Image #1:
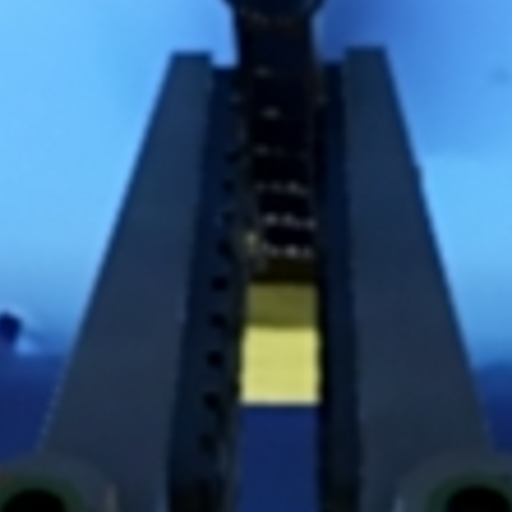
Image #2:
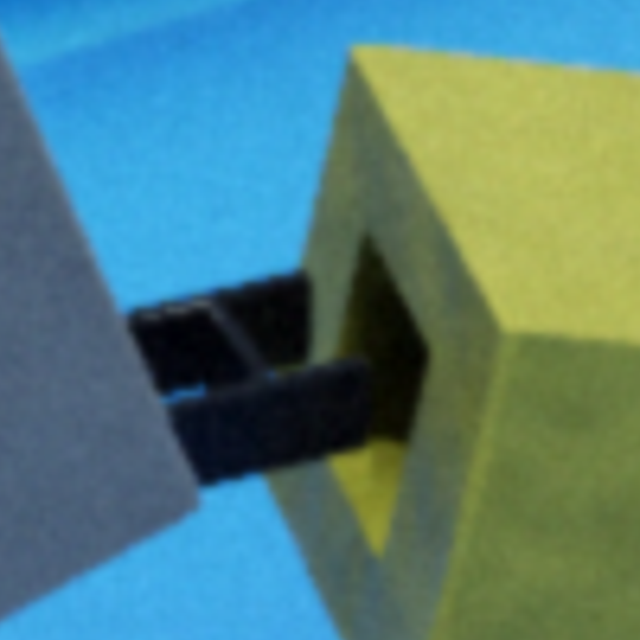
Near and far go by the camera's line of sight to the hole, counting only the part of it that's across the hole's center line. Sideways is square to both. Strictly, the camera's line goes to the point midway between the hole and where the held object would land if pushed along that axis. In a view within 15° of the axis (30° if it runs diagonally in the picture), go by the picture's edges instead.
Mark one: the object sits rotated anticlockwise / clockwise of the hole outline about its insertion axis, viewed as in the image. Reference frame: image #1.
clockwise
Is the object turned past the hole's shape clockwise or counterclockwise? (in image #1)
clockwise
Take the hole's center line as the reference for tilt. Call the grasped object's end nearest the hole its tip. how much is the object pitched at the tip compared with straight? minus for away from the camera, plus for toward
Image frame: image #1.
+10°
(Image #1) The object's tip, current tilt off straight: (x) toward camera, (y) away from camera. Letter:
x
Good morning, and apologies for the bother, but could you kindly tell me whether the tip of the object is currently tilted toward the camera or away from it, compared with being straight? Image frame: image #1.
Toward
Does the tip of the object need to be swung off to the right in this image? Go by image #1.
No.
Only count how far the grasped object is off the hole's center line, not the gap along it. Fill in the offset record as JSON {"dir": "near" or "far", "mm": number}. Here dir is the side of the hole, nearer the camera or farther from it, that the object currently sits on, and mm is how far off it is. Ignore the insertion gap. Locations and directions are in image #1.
{"dir": "near", "mm": 2.8}
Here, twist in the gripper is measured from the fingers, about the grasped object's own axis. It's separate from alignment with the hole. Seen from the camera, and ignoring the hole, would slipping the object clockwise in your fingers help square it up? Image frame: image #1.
No
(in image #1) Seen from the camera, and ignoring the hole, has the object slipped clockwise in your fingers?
Yes
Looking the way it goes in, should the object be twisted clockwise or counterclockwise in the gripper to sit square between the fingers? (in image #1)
It should be twisted counterclockwise in the gripper.
